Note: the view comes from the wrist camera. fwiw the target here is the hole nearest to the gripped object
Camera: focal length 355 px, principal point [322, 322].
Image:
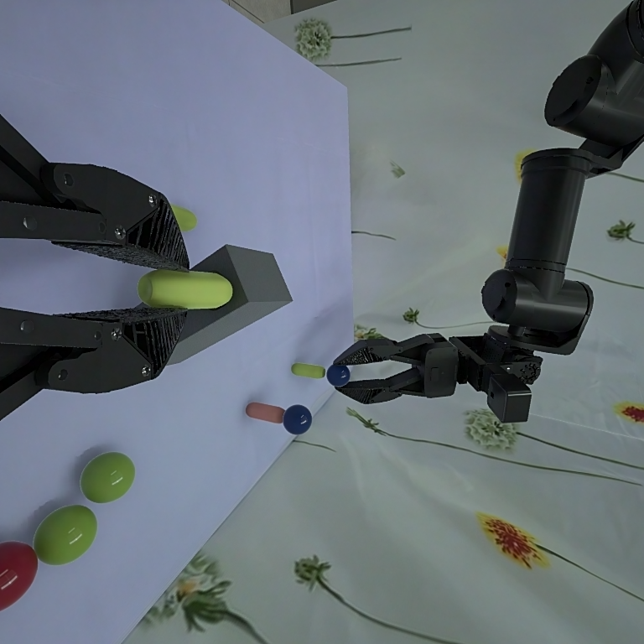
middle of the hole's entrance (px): [213, 290]
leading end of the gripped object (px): [225, 291]
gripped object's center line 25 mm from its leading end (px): [191, 290]
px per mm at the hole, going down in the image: 1.6
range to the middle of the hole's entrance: 23.4 cm
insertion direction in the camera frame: [0.41, -0.07, 0.91]
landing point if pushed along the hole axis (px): [226, 291]
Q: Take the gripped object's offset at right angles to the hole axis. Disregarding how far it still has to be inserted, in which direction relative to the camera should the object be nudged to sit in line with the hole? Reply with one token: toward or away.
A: away
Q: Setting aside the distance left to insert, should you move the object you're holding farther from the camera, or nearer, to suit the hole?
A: Farther
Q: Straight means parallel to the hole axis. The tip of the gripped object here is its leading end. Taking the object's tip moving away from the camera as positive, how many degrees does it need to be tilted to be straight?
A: 7°
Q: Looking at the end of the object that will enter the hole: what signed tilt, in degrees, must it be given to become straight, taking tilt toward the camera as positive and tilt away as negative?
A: -7°
